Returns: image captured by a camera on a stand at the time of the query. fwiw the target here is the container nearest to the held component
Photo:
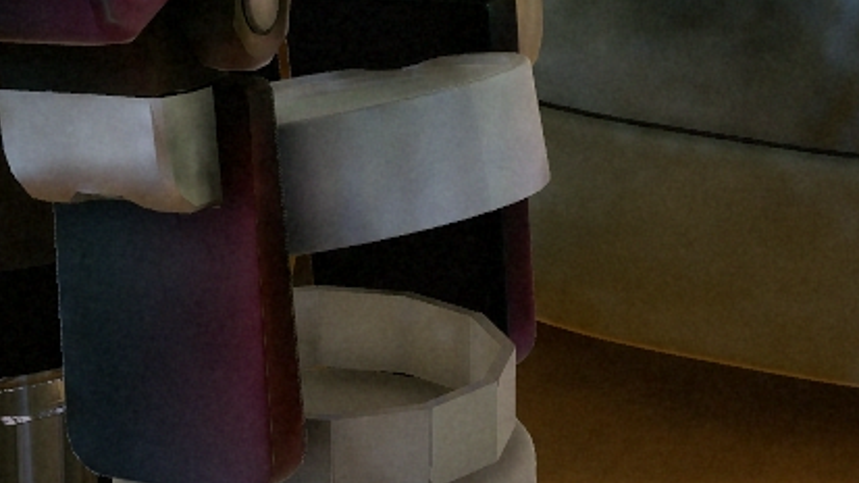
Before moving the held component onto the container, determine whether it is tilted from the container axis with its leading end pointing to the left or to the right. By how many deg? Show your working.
Leading end at (331, 220)
10 mm back along its center line: (311, 115)
If it were straight, that would be at (330, 117)
The difference has a component of 19.1 px to the left
At about 10.79 px/mm, that's 19.1 / 10.79 = 1.8 mm
Its back end leans asin(1.8 / 10) = 10° that way, so its leading end points to the right
So: 10 deg right
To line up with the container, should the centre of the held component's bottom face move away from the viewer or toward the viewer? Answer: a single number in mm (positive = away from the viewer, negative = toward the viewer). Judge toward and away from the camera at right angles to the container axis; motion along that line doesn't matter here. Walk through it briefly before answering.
Leading end at (331, 220), container at (324, 350)
Gap along the axis ≈ 13.1 mm
Pushed straight on, it lands at (331, 352)
Its miss has a component of 2.0 px toward the viewer
Scale that way ≈ 3.74 px/mm
Offset = 2.0 / 3.74 = 0.5 mm
So: 0.5
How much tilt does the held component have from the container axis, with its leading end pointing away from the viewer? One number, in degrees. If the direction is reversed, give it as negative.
-11
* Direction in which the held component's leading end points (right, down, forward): [0.18, 0.98, 0.13]
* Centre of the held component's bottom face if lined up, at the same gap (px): (324, 218)
